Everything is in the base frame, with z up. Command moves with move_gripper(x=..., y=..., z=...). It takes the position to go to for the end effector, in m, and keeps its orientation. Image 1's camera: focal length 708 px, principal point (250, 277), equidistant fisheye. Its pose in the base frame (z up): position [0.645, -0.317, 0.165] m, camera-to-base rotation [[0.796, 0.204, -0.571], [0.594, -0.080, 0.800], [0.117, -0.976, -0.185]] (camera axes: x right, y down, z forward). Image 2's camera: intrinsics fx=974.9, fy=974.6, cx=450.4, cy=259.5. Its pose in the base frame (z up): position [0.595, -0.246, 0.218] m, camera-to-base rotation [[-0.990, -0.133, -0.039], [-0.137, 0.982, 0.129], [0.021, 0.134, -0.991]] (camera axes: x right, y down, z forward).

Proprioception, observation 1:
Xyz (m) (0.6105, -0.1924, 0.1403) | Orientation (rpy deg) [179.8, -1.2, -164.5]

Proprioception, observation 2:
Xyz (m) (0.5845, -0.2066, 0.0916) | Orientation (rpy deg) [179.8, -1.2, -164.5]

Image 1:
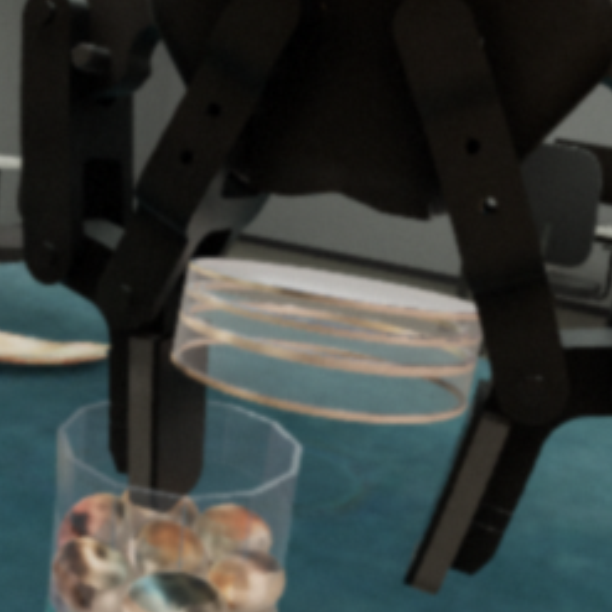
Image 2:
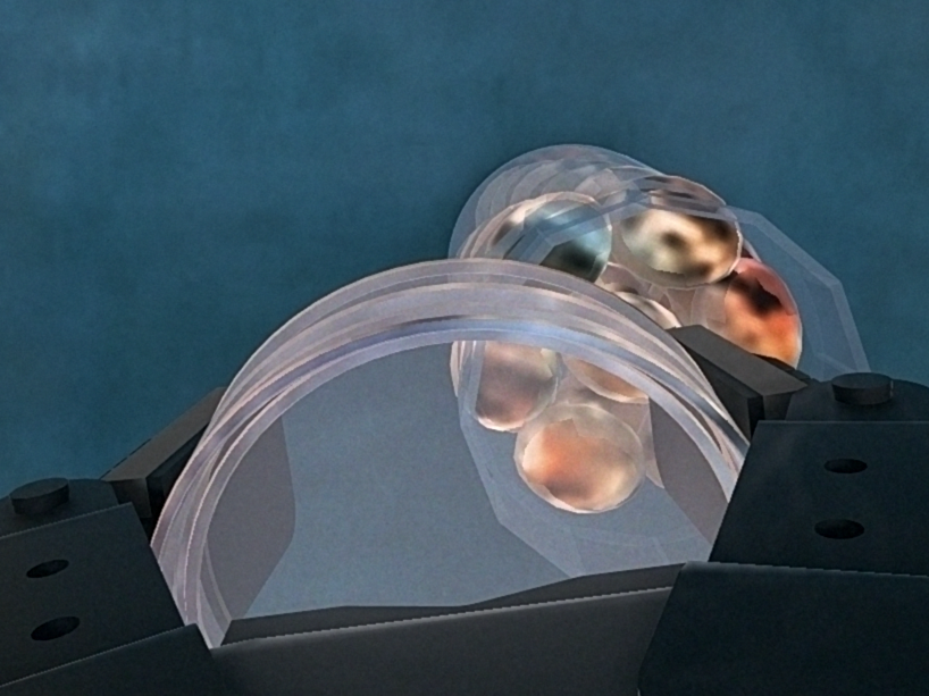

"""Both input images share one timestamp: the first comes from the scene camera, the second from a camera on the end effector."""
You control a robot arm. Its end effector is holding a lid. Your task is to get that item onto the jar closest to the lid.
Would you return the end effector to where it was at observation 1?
move_gripper(x=0.6105, y=-0.1924, z=0.1403)
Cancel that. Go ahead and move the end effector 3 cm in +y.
move_gripper(x=0.5845, y=-0.1766, z=0.0916)
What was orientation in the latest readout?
[179.8, -1.2, -164.5]
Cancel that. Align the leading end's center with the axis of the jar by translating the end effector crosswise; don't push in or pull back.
move_gripper(x=0.5616, y=-0.2169, z=0.0916)
